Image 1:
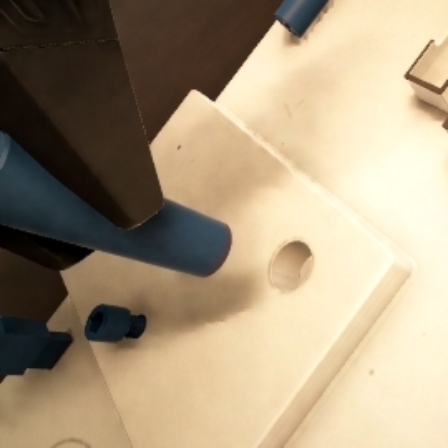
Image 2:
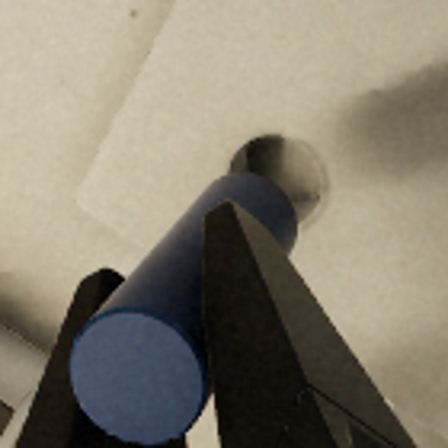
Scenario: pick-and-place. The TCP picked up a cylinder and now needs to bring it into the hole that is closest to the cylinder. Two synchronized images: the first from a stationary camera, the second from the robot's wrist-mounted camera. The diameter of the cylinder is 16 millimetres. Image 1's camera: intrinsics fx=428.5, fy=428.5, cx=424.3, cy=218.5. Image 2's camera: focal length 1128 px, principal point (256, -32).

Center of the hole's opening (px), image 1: (291, 265)
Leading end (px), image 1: (211, 249)
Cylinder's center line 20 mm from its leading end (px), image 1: (139, 224)
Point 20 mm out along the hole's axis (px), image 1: (243, 248)
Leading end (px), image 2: (246, 222)
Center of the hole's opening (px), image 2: (274, 182)
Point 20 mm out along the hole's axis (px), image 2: (247, 220)
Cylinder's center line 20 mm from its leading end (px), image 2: (209, 274)
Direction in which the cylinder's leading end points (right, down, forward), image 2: [0.24, -0.13, 0.96]
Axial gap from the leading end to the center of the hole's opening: 28.6 mm
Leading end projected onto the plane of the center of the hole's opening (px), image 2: (284, 167)
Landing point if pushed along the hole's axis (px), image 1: (284, 273)
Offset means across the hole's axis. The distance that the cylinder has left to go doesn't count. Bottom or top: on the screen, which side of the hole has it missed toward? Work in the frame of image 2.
top
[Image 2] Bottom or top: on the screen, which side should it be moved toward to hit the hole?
bottom
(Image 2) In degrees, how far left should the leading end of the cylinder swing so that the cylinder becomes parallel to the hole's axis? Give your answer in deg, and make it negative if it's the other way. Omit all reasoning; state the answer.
0
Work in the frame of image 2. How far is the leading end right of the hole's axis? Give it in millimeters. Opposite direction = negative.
1.9
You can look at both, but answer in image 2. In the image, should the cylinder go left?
Yes
